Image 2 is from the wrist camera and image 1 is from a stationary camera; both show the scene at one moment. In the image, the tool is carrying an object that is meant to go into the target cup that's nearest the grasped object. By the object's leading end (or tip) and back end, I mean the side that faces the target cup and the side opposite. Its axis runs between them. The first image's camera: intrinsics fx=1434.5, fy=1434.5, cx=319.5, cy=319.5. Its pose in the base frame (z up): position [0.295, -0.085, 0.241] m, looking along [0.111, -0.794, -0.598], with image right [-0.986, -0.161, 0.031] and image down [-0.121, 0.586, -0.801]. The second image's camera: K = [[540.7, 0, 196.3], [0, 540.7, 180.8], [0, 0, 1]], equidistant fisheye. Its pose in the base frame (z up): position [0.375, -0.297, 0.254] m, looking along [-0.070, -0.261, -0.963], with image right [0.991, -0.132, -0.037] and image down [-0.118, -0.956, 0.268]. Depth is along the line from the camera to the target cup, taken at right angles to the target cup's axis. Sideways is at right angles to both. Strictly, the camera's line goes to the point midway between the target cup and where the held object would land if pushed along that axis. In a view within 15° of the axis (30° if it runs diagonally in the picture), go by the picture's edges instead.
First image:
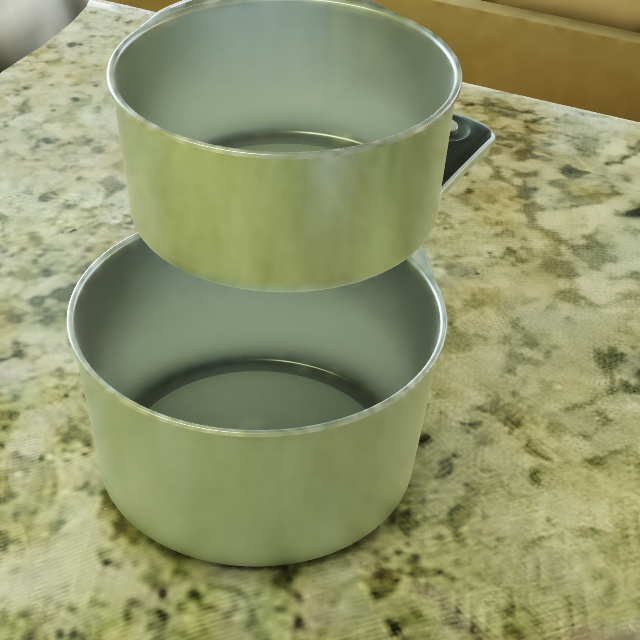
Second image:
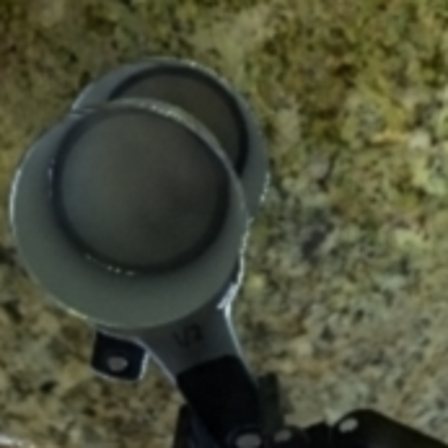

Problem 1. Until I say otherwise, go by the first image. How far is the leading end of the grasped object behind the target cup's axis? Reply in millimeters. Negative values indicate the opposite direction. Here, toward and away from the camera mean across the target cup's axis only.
0.6

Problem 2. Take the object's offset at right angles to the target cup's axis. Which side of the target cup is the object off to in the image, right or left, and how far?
Right, 5.6 mm

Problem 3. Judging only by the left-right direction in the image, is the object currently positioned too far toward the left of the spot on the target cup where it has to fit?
No
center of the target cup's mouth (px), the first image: (258, 308)
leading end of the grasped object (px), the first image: (284, 209)
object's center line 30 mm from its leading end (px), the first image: (284, 85)
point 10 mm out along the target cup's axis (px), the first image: (258, 272)
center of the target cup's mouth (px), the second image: (160, 166)
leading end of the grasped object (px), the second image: (138, 191)
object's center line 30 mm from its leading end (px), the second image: (125, 220)
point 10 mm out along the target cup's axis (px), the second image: (157, 173)
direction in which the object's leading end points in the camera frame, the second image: [0.02, -0.27, 0.96]
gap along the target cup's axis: 26.6 mm
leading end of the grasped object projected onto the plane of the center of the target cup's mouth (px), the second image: (147, 172)
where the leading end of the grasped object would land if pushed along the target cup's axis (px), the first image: (282, 307)
